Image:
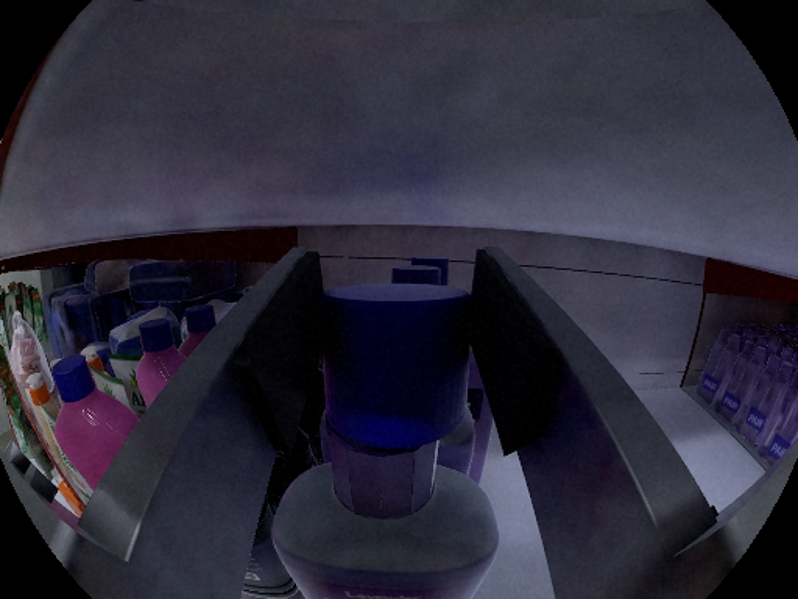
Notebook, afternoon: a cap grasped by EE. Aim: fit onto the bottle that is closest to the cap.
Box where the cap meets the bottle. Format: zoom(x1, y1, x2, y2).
zoom(250, 280, 490, 520)
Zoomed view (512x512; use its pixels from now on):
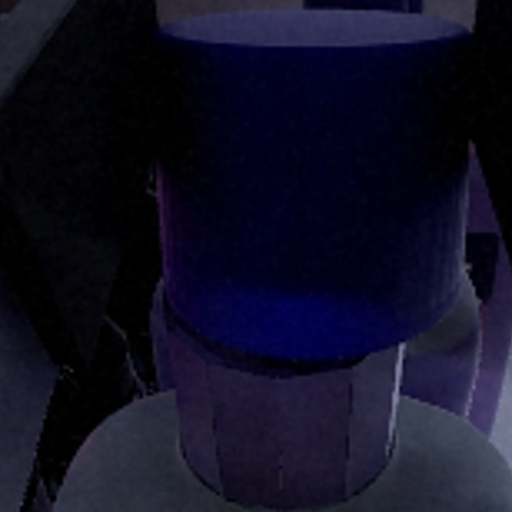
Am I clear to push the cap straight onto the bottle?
Not yet. Tilt the cap's top 4.8 degrees nearer to the camera, pivoting on its leading end. Move the cap 3.9 mm to the left. Then slide it straight on.
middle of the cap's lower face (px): (313, 272)
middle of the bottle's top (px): (283, 294)
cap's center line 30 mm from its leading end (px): (312, 48)
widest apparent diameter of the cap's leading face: 298 px
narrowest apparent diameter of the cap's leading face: 147 px
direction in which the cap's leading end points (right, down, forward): [0.00, 0.99, 0.15]
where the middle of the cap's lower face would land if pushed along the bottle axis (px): (312, 292)
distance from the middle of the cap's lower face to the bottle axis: 3.9 mm
